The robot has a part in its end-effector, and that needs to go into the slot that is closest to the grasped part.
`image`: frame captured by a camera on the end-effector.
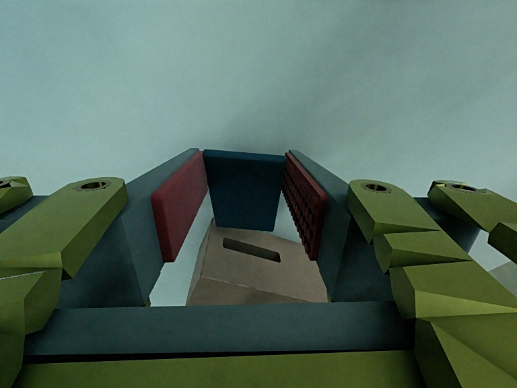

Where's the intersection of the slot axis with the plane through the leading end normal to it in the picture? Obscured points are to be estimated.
(260, 238)
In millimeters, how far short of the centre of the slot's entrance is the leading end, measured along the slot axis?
12.8 mm
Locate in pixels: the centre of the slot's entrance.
(252, 250)
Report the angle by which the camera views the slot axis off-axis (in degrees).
47°
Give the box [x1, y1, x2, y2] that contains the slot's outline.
[222, 236, 281, 263]
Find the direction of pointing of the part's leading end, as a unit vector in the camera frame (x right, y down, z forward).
[-0.04, 0.67, 0.74]
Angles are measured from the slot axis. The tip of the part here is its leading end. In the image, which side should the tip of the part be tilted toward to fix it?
Left
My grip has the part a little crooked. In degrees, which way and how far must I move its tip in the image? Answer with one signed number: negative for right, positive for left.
14°
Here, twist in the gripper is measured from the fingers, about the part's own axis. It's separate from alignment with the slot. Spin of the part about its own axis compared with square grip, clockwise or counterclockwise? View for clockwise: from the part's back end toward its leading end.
clockwise
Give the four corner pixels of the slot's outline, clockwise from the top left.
(223, 236), (279, 252), (281, 263), (222, 247)
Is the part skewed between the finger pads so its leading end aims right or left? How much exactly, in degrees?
0°
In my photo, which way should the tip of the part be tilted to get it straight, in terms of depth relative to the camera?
Toward the camera
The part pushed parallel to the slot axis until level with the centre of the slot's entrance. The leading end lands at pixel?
(238, 239)
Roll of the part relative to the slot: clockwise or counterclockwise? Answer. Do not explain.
clockwise
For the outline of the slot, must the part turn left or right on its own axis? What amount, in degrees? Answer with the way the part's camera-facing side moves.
right, 4°
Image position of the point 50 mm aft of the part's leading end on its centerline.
(244, 173)
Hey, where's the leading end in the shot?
(244, 227)
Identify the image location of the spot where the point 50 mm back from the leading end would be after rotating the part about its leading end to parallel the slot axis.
(278, 166)
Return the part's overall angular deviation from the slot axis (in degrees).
27°
